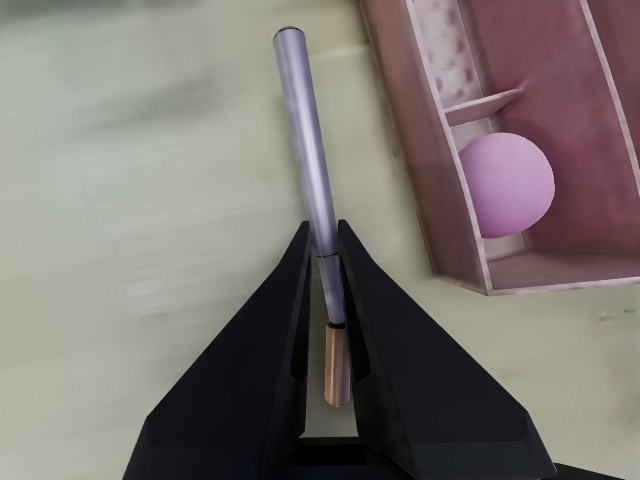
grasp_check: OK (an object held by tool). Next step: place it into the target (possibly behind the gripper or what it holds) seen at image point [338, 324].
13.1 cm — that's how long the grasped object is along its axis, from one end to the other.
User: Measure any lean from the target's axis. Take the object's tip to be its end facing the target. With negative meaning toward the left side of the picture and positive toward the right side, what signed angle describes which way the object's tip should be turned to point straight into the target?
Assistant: -10°

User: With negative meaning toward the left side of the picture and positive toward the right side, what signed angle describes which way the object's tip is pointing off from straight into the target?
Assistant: +10°

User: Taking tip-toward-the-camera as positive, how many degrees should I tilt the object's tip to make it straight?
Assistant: 13 degrees
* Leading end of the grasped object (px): x=338, y=318
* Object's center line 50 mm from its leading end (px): x=322, y=228
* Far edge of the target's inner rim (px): x=338, y=320
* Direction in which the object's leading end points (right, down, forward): [0.18, 0.96, 0.20]
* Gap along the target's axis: 2.9 mm
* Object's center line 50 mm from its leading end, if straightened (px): x=340, y=226
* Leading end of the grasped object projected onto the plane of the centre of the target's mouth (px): x=338, y=323
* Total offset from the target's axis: 1.6 mm
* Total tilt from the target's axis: 17°
